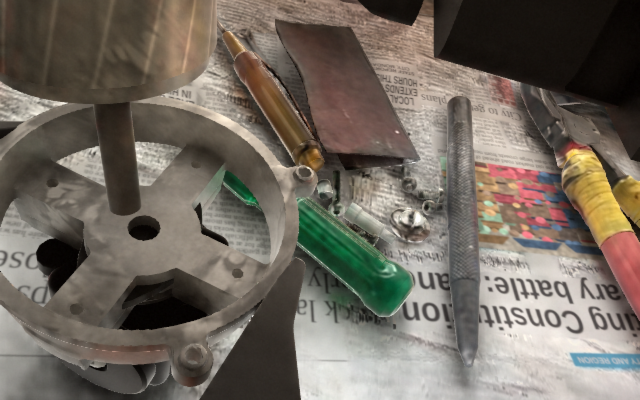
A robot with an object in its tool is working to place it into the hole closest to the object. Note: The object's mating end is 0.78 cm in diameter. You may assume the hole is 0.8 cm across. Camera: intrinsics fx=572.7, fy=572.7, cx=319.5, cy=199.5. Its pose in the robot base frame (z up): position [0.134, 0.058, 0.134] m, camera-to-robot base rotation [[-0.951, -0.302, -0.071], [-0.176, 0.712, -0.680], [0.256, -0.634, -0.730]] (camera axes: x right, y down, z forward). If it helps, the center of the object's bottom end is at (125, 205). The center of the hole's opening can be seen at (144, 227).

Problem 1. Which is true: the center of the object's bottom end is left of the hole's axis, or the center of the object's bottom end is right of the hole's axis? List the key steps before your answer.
Lower end at (125, 205), hole at (144, 227)
Gap along the axis ≈ 10.2 mm
Pushed straight in, it lands at (125, 230)
Its miss has a component of 18.9 px left
Scale that way ≈ 3.96 px/mm
Offset = 18.9 / 3.96 = 4.8 mm
Final answer: Left
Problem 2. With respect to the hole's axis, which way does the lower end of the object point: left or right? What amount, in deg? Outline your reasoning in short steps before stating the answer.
Lower end at (125, 205)
30 mm back along its center line: (111, 99)
If it were straight, that would be at (126, 117)
The difference has a component of 16.5 px left
At about 4.93 px/mm, that's 16.5 / 4.93 = 3.3 mm
Its top leans asin(3.3 / 30) = 6° that way, so its lower end points right
Final answer: 6 deg right
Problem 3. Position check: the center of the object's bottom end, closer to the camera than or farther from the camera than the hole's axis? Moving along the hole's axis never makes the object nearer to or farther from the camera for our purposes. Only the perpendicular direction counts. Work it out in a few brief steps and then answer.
Lower end at (125, 205), hole at (144, 227)
Gap along the axis ≈ 10.2 mm
Pushed straight in, it lands at (125, 230)
Its miss has a component of 2.5 px closer to the camera
Scale that way ≈ 3.03 px/mm
Offset = 2.5 / 3.03 = 0.8 mm
Final answer: Closer
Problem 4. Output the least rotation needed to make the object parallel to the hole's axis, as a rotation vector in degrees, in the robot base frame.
[-9, -10, 0]
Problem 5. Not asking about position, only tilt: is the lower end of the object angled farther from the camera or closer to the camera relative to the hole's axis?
Closer
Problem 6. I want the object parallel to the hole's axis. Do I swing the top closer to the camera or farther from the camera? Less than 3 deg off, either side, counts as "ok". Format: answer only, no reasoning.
Closer
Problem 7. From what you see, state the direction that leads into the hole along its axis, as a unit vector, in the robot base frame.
[0.00, 0.00, -1.00]
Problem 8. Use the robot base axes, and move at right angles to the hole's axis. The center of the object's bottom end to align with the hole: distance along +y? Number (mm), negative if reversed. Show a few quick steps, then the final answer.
Move right ≈ 4.8 mm, along [-0.94, -0.35, 0.00]
Move farther from the camera ≈ 0.8 mm, along [0.35, -0.94, 0.00]
y: 4.8 × -0.35 + 0.8 × -0.94 = -2.4 mm
Final answer: -2.4
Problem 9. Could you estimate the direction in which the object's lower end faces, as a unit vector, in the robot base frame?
[-0.18, 0.16, -0.97]
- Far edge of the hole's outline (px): (144, 215)
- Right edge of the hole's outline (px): (160, 228)
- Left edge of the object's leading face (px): (108, 206)
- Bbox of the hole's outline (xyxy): [128, 215, 159, 240]
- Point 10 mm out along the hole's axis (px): (145, 204)
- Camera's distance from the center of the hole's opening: 16.0 cm
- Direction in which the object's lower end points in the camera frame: [-0.11, 0.78, 0.61]
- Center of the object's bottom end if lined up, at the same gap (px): (145, 203)
